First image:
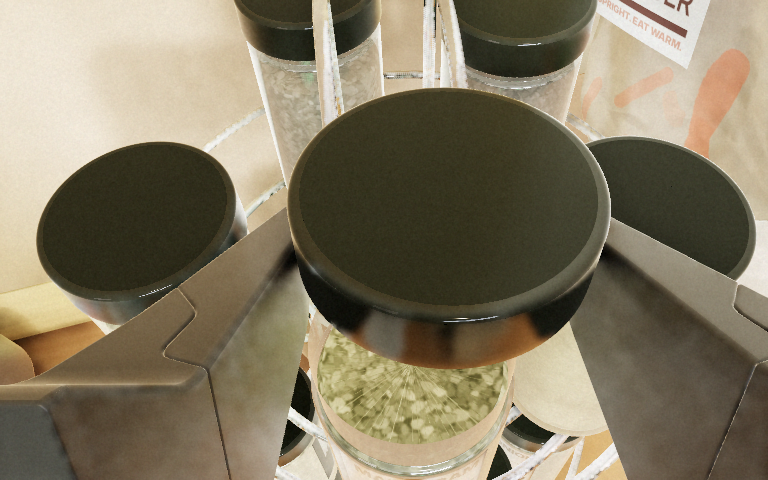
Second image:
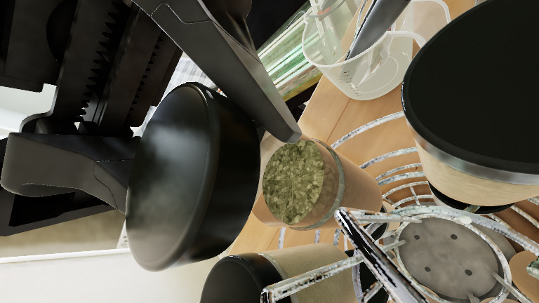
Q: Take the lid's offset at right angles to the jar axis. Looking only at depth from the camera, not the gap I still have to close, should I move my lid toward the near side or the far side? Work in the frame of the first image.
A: Toward the near side.
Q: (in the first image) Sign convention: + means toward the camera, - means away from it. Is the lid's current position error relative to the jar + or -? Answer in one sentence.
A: The error is -.
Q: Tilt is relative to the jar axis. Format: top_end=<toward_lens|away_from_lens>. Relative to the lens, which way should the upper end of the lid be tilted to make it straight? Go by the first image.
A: top_end=toward_lens
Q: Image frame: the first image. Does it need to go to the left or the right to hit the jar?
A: left
